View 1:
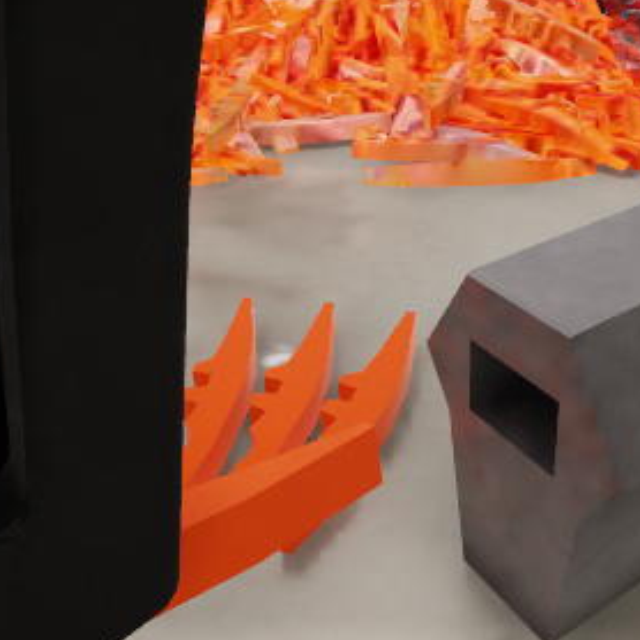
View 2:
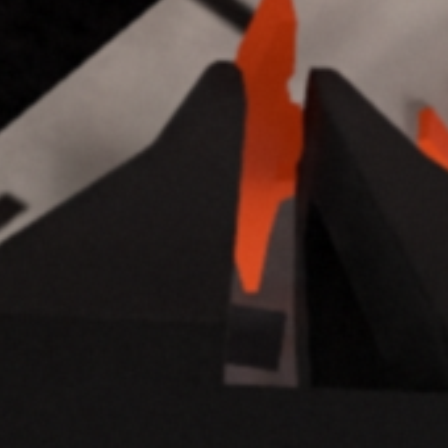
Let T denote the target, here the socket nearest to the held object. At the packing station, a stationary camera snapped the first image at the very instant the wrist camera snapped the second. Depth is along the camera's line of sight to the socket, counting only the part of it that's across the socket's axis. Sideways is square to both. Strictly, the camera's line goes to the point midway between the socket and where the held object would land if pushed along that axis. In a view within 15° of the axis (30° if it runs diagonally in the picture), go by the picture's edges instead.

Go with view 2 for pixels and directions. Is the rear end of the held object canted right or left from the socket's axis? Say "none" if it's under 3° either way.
none
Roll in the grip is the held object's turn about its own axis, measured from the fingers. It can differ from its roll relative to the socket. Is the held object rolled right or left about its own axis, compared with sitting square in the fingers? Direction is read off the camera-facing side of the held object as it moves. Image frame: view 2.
right
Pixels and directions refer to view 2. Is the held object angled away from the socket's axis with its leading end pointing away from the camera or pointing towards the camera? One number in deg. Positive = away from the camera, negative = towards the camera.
4.0
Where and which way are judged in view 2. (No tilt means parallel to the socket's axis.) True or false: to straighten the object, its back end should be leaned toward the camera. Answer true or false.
false
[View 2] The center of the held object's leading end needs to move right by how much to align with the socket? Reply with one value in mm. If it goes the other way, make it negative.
-0.3
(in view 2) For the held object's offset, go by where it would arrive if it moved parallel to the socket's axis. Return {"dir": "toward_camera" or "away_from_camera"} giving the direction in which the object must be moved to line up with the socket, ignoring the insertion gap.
{"dir": "away_from_camera"}
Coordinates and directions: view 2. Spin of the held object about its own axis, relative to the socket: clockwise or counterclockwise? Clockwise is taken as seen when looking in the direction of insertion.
counterclockwise
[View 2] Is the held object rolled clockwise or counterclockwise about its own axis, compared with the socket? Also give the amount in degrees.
counterclockwise, 16.9°
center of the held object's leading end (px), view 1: (375, 452)
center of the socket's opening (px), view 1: (510, 406)
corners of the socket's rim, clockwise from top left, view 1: (470, 339), (559, 402), (553, 478), (469, 409)
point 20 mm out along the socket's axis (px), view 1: (337, 492)
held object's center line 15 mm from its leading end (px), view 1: (220, 518)
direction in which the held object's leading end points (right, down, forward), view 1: [0.85, -0.21, 0.48]
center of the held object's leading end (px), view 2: (246, 272)
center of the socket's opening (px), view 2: (233, 334)
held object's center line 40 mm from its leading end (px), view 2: (281, 53)
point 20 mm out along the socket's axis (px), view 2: (249, 235)
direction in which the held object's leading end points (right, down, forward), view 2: [-0.15, 0.62, 0.77]
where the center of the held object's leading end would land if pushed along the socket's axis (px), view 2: (234, 347)
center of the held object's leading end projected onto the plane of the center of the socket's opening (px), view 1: (509, 387)
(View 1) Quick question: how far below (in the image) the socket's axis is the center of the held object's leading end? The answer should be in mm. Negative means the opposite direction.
-1.6
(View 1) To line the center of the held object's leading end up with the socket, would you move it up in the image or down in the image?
down
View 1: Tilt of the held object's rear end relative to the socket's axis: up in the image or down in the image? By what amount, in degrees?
up, 2.6°
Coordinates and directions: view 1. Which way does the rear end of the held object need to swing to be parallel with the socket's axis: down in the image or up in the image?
down
